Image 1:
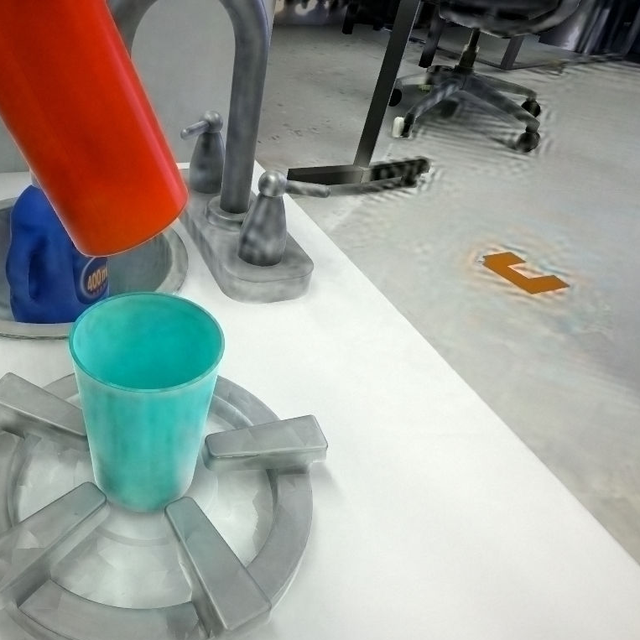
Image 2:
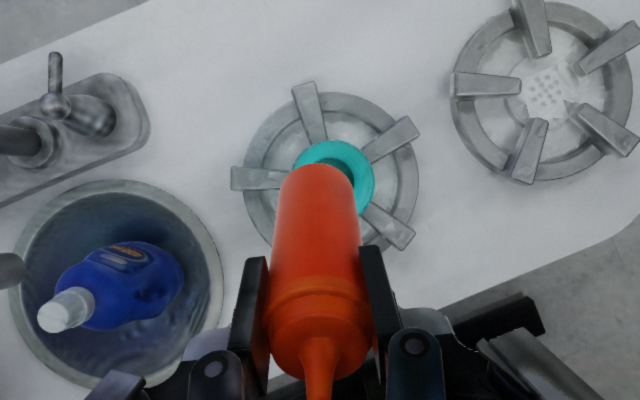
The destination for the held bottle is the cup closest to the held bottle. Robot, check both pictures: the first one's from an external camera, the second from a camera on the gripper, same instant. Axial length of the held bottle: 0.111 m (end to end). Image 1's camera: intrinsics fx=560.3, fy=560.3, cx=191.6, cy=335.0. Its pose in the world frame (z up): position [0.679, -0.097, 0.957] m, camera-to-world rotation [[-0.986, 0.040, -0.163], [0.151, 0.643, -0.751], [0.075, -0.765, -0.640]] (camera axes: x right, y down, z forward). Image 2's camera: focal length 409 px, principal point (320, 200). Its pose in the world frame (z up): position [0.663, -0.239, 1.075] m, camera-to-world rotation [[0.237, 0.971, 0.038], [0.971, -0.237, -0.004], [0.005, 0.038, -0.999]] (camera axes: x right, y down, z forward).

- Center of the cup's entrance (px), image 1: (147, 336)
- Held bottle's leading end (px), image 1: (133, 221)
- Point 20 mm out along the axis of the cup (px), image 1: (149, 284)
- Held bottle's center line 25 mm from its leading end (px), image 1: (90, 140)
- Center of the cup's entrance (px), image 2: (332, 182)
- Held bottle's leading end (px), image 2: (316, 195)
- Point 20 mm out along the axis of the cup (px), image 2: (333, 182)
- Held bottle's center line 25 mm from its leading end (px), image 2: (317, 223)
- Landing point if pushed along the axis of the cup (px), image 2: (316, 194)
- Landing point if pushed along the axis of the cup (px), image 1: (132, 317)
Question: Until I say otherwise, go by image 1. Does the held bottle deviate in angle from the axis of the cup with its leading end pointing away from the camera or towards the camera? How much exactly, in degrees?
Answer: 3° towards
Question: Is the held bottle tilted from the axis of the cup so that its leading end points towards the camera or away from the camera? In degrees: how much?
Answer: 3° towards
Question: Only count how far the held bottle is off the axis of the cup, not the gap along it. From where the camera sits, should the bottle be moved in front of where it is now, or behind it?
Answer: in front
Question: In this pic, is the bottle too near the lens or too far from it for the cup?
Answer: Too far
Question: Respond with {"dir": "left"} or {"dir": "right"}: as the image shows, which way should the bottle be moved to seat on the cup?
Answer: {"dir": "right"}
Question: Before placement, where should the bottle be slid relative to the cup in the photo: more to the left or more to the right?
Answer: It should be slid more to the right.
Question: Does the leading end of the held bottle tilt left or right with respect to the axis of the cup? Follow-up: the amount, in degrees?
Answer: 27° right
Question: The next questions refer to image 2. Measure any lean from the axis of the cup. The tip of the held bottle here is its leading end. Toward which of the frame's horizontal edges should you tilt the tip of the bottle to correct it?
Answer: Toward the bottom edge
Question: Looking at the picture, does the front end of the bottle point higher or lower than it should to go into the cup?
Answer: higher
